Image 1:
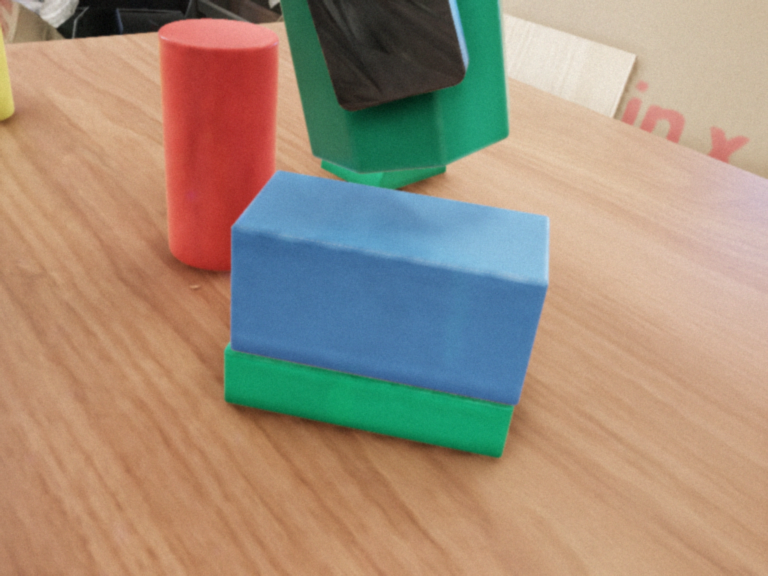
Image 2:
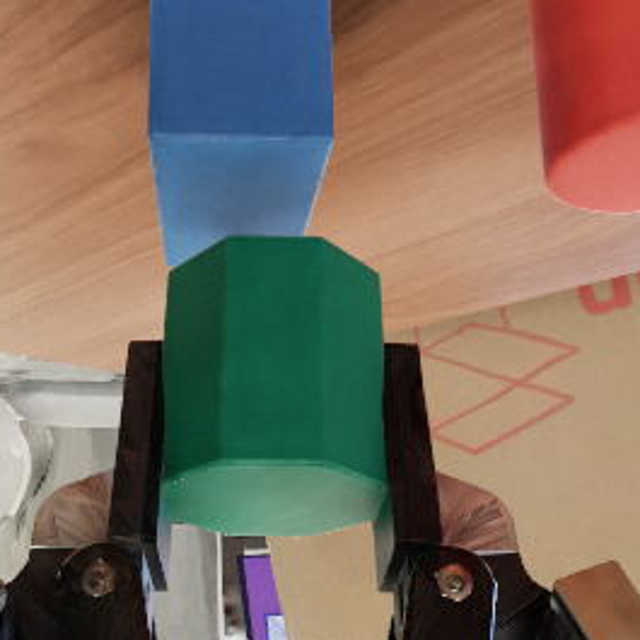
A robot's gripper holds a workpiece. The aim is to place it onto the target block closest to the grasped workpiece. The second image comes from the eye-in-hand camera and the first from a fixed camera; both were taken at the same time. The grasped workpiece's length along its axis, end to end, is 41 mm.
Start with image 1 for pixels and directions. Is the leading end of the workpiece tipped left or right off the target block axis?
right
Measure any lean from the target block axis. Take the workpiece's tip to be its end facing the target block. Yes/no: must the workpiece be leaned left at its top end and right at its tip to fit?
no
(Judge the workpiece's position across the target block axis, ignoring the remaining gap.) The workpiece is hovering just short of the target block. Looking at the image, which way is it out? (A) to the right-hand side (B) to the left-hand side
A
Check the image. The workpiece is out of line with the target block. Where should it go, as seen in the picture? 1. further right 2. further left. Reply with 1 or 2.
2
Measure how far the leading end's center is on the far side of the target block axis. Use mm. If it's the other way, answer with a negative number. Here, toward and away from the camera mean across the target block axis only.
6.9
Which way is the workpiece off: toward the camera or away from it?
Away from the camera, 6.9 mm.
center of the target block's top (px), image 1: (399, 219)
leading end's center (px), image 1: (413, 133)
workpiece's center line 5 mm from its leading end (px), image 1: (409, 108)
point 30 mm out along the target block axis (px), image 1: (416, 68)
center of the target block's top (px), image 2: (235, 215)
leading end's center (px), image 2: (273, 293)
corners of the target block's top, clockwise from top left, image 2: (146, 136), (336, 140), (297, 270), (165, 268)
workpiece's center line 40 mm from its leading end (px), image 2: (273, 502)
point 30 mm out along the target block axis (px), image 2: (236, 370)
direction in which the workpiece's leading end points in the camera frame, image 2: [0.00, -0.89, 0.46]
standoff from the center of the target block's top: 15.4 mm
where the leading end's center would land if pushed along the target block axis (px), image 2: (272, 216)
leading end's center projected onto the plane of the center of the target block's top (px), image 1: (404, 205)
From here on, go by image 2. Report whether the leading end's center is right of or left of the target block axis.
right
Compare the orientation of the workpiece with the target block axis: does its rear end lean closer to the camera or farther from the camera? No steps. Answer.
closer
